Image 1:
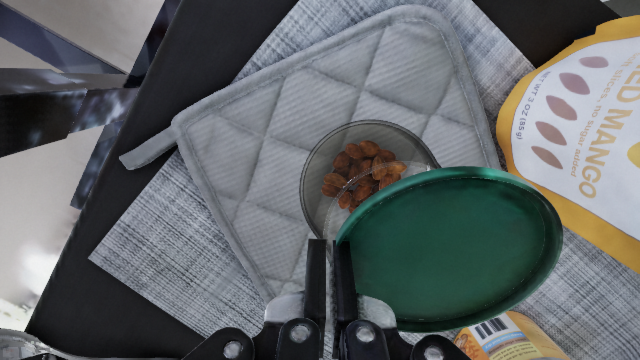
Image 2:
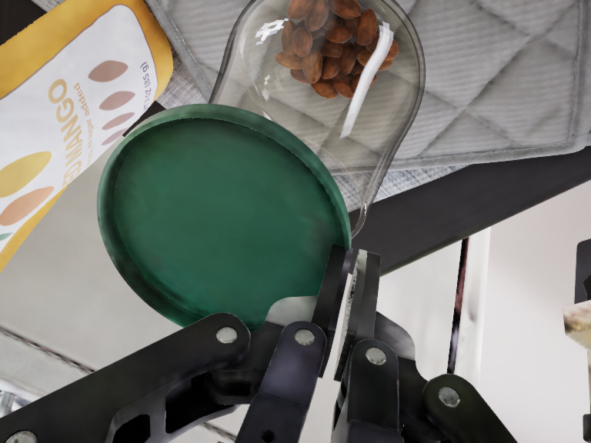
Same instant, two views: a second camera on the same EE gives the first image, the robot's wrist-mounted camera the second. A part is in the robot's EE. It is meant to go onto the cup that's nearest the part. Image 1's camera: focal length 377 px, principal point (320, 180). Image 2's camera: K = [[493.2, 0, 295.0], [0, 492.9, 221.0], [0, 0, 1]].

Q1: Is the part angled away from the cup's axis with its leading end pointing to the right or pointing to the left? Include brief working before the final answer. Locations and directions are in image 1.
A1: Leading end at (438, 257)
10 mm back along its center line: (445, 277)
If it were straight, that would be at (448, 269)
The difference has a component of 1.1 px to the left
At about 2.53 px/mm, that's 1.1 / 2.53 = 0.4 mm
Its rear end leans asin(0.4 / 10) = 2° that way, so its leading end points to the right
Answer: Right

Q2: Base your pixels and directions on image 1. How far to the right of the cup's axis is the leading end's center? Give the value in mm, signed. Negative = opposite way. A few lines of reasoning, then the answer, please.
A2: Leading end at (438, 257), cup at (398, 234)
Gap along the axis ≈ 21.2 mm
Pushed straight on, it lands at (422, 236)
Its miss has a component of 24.7 px to the right
Scale that way ≈ 2.12 px/mm
Offset = 24.7 / 2.12 = 11.7 mm
Answer: 11.7

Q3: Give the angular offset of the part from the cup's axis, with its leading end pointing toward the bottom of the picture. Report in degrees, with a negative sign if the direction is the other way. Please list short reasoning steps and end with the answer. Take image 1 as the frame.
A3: Leading end at (438, 257)
10 mm back along its center line: (445, 277)
If it were straight, that would be at (448, 269)
The difference has a component of 8.7 px toward the bottom of the picture
At about 2.34 px/mm, that's 8.7 / 2.34 = 3.7 mm
Its rear end leans asin(3.7 / 10) = 22° that way, so its leading end points toward the top of the picture
Answer: -22

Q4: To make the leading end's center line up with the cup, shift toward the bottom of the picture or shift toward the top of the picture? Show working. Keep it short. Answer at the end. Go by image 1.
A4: Leading end at (438, 257), cup at (398, 234)
Gap along the axis ≈ 21.2 mm
Pushed straight on, it lands at (422, 236)
Its miss has a component of 2.9 px toward the bottom of the picture
Scale that way ≈ 2.01 px/mm
Offset = 2.9 / 2.01 = 1.4 mm
Answer: Up
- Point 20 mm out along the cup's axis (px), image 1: (410, 253)
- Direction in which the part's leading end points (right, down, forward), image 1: [-0.01, -0.60, 0.80]
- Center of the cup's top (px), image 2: (273, 197)
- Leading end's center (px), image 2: (223, 231)
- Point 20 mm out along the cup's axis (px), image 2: (256, 239)
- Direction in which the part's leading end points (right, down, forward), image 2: [0.21, -0.51, 0.83]
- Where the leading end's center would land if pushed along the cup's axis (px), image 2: (244, 187)

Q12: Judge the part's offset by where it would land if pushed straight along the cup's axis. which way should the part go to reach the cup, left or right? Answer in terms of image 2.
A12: right
